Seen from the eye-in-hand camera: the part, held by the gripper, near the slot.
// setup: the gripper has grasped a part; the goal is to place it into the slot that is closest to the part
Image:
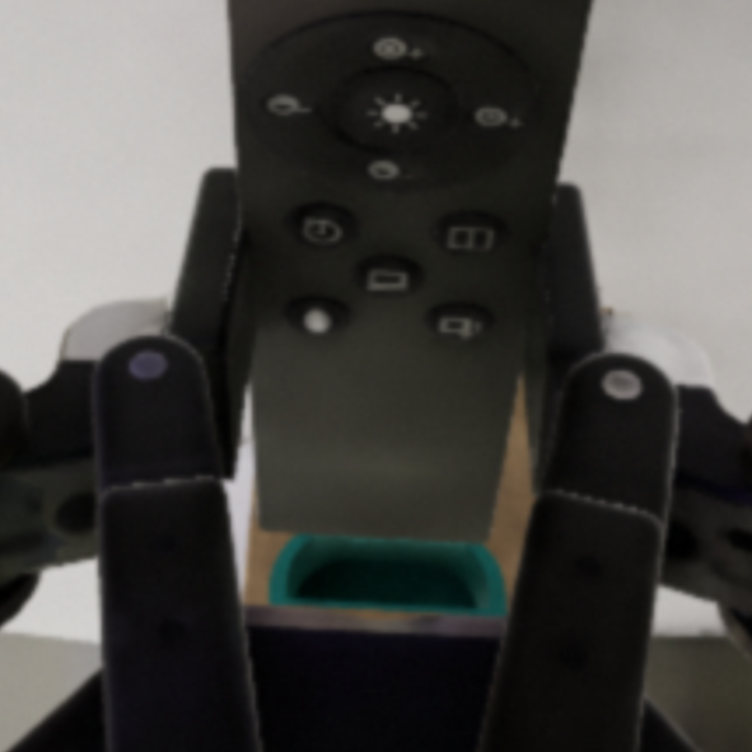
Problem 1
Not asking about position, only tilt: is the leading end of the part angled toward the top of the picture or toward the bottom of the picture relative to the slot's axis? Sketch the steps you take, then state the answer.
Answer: Leading end at (375, 500)
50 mm back along its center line: (385, 343)
If it were straight, that would be at (380, 396)
The difference has a component of 55.1 px toward the top of the picture
At about 6.81 px/mm, that's 55.1 / 6.81 = 8.1 mm
Its back end leans asin(8.1 / 50) = 9° that way, so its leading end points toward the bottom of the picture
=> down

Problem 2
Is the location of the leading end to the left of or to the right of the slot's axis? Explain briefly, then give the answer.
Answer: Leading end at (375, 500), slot at (388, 564)
Gap along the axis ≈ 47.0 mm
Pushed straight in, it lands at (371, 572)
Its miss has a component of 16.7 px left
Scale that way ≈ 5.23 px/mm
Offset = 16.7 / 5.23 = 3.2 mm
=> left

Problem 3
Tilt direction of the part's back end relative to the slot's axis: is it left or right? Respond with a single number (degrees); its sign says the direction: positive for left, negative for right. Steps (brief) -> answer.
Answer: Leading end at (375, 500)
50 mm back along its center line: (385, 343)
If it were straight, that would be at (380, 396)
The difference has a component of 5.2 px right
At about 7.08 px/mm, that's 5.2 / 7.08 = 0.7 mm
Its back end leans asin(0.7 / 50) = 1° that way, so its leading end points left
=> -1
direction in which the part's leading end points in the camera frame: [-0.03, 0.68, 0.73]
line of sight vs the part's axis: 25 deg
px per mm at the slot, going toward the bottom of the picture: 5.4
